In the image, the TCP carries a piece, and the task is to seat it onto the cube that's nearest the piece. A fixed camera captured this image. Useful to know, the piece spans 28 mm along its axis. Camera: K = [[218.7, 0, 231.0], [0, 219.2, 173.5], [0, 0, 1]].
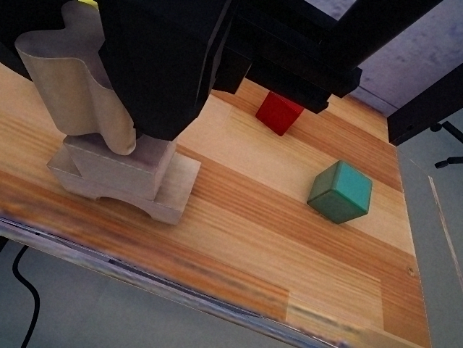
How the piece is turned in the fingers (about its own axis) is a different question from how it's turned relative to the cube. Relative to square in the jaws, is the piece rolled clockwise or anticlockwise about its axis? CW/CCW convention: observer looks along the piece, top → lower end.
Anticlockwise
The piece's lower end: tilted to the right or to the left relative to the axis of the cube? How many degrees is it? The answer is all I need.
Left, 1 degree
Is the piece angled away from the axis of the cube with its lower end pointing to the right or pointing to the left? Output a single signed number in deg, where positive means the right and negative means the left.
-1
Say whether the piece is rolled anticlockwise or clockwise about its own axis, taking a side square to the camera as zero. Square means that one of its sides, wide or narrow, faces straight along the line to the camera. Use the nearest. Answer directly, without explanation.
Clockwise
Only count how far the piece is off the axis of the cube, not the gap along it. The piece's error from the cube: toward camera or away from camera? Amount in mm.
Away from camera, 2.1 mm.
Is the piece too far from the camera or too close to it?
Too far from the camera, by 2.1 mm.
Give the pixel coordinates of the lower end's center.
(110, 118)
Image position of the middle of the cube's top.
(129, 126)
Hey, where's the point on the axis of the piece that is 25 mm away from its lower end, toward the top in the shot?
(98, 52)
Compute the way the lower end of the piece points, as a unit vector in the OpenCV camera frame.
[-0.35, 0.44, 0.83]
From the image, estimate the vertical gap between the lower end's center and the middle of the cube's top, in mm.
2.5 mm
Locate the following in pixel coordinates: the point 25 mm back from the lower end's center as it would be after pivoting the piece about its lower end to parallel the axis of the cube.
(96, 51)
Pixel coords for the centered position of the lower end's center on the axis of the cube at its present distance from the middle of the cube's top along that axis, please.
(128, 122)
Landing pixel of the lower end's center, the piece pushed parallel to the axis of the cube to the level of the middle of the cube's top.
(111, 122)
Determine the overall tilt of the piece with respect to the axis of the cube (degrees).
1 degree
